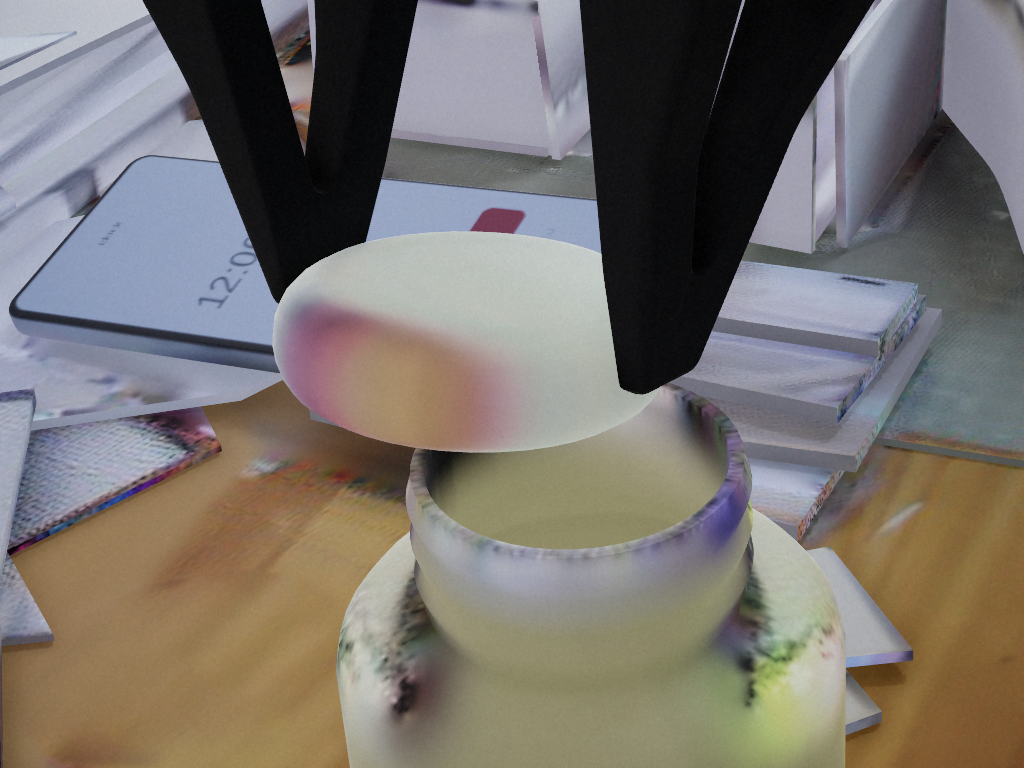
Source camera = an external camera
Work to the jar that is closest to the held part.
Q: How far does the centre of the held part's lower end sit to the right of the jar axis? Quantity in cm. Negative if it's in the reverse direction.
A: -1.3
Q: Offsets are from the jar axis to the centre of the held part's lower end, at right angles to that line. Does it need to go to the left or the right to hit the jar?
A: right
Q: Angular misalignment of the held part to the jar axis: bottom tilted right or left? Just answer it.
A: Left
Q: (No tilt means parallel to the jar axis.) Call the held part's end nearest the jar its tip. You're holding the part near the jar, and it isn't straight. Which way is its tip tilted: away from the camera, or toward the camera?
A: toward
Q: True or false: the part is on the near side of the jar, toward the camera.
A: True
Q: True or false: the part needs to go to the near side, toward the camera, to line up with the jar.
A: False
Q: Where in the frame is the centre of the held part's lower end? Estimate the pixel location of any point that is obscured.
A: [471, 390]
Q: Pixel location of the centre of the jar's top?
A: [576, 459]
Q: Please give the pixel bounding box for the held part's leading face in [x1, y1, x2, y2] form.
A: [293, 329, 650, 461]
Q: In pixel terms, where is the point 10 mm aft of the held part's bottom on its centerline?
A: [473, 317]
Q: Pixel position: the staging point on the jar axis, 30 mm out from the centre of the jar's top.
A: [563, 273]
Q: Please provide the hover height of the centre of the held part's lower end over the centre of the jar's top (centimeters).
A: 2.5 cm
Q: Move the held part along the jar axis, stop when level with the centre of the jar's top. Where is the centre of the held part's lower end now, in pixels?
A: [487, 546]
